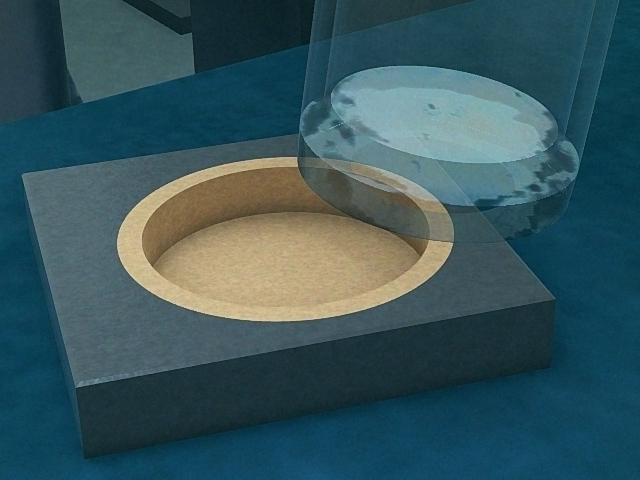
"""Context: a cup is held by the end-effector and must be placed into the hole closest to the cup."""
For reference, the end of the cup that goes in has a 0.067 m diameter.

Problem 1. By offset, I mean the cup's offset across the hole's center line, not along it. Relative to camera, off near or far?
Far
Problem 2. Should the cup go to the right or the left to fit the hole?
It should go to the left.
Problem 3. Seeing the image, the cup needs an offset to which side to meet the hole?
The left
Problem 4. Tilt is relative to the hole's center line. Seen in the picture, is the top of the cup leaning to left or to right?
right
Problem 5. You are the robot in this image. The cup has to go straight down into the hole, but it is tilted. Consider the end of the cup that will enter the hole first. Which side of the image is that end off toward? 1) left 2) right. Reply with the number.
1
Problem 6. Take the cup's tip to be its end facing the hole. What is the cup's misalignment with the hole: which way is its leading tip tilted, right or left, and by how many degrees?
Left, 8 degrees
